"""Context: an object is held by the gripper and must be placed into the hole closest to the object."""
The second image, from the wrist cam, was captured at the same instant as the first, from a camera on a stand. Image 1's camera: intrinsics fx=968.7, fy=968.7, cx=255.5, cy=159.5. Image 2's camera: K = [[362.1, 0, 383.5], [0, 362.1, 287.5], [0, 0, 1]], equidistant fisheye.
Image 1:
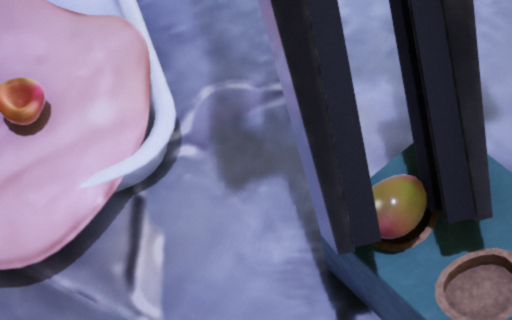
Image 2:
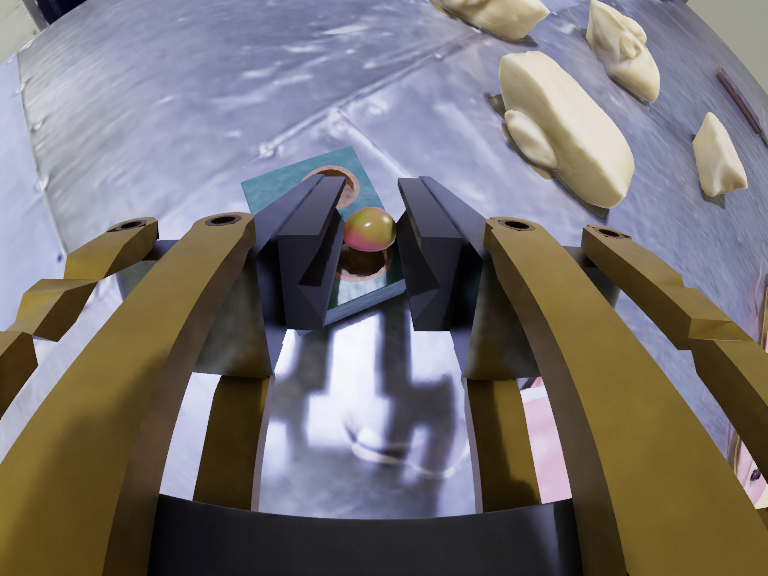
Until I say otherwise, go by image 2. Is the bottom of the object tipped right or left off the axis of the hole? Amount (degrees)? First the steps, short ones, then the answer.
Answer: Bottom at [368, 233]
10 mm back along its center line: [375, 220]
If it were straight, that would be at [371, 221]
The difference has a component of 4.0 px right
At about 2.93 px/mm, that's 4.0 / 2.93 = 1.4 mm
Its back end leans asin(1.4 / 10) = 8° that way, so its bottom points left
Answer: left, 8 degrees
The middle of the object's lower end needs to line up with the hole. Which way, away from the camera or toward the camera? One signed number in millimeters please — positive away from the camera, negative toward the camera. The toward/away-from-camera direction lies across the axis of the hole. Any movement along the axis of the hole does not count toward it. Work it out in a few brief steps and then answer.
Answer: Image 2: bottom at [368, 233], hole at [359, 256]
Image 1: bottom at [394, 209], hole at [398, 213]
Let g be the gap along the axis, d the offset away from image 2's camera, and s the offset to the right in image 2
s ≈ 1.1 mm
In image 2 it looks 8.8 mm out along the axis: 0.36 g + 0.93 d - 0.01 s = 8.8
In image 1 it looks 1.2 mm out along the axis: 0.52 g - 0.86 d - 0.06 s = 1.2
Solving: g = 11.0 mm, d = 5.2 mm
Answer: -5.2
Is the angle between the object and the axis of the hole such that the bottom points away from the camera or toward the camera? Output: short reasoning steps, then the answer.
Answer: Bottom at [368, 233]
10 mm back along its center line: [375, 220]
If it were straight, that would be at [371, 221]
The difference has a component of 2.4 px away from the camera
At about 2.59 px/mm, that's 2.4 / 2.59 = 0.9 mm
Its back end leans asin(0.9 / 10) = 5° that way, so its bottom points toward the camera
Answer: toward
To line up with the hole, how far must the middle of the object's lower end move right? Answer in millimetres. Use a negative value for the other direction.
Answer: -1.1
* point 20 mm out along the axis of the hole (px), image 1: [395, 175]
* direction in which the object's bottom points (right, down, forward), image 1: [0.29, 0.46, 0.84]
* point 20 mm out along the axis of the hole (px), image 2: [364, 235]
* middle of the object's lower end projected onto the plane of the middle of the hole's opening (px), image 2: [365, 245]
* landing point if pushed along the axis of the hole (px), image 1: [396, 228]
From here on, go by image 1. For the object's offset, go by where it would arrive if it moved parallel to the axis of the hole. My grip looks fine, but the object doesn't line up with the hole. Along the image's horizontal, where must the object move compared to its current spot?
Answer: To the right of it.
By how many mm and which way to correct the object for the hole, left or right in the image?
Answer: 0.8 mm right
